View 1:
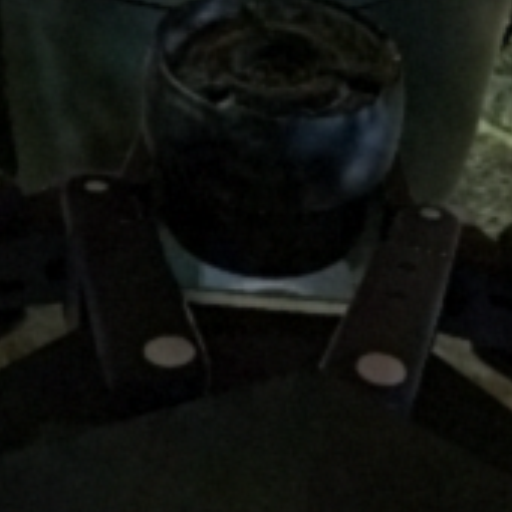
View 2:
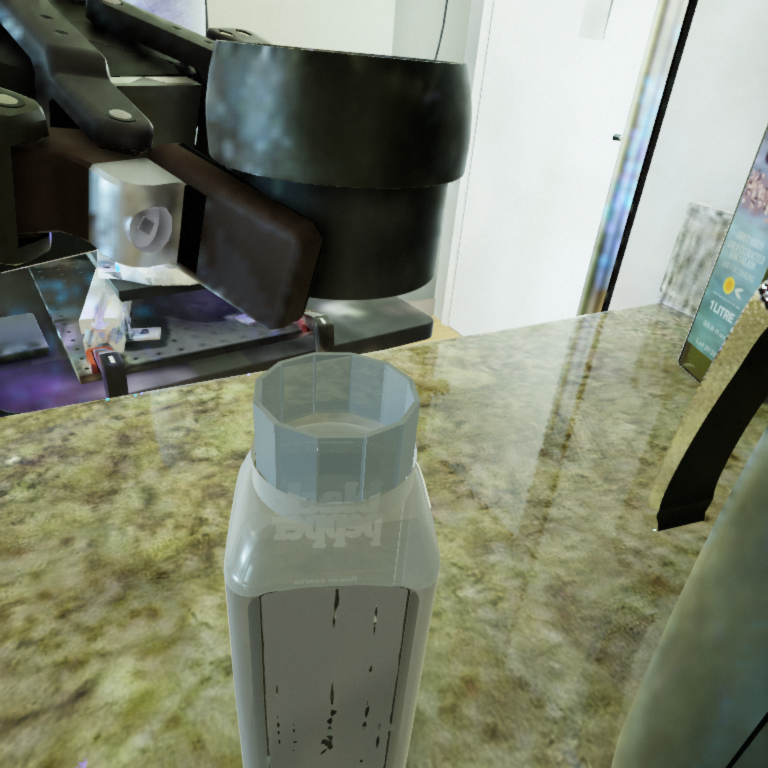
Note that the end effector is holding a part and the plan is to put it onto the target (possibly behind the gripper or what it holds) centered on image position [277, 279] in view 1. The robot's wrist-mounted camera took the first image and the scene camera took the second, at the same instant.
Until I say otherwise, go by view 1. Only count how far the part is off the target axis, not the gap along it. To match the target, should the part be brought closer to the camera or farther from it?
Farther
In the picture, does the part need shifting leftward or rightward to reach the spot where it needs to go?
It needs shifting rightward.
